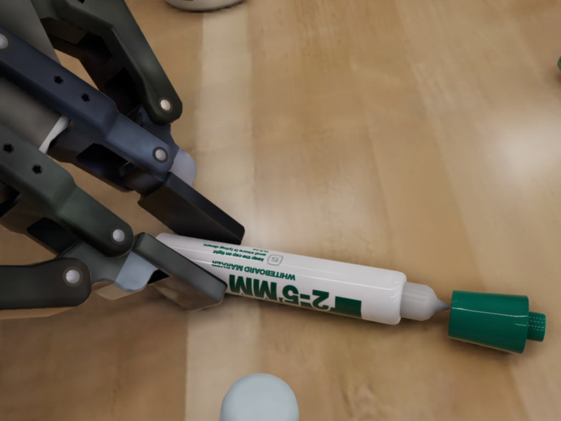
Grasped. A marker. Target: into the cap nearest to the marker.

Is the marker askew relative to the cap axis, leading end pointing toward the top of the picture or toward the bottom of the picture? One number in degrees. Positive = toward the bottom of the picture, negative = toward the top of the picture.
1
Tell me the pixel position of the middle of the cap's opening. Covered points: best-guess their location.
[450, 313]
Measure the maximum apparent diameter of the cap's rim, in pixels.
44 px
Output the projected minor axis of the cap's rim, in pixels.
0 px
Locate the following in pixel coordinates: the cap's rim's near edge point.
[450, 313]
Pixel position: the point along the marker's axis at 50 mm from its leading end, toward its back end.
[301, 281]
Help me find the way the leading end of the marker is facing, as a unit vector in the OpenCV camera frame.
[0.94, 0.13, -0.31]
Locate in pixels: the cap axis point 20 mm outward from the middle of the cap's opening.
[386, 303]
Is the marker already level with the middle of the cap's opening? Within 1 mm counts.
Yes
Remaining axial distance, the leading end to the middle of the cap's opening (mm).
0.3 mm
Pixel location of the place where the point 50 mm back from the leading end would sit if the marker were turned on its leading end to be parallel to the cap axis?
[300, 284]
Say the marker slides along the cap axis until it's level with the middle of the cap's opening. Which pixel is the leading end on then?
[450, 307]
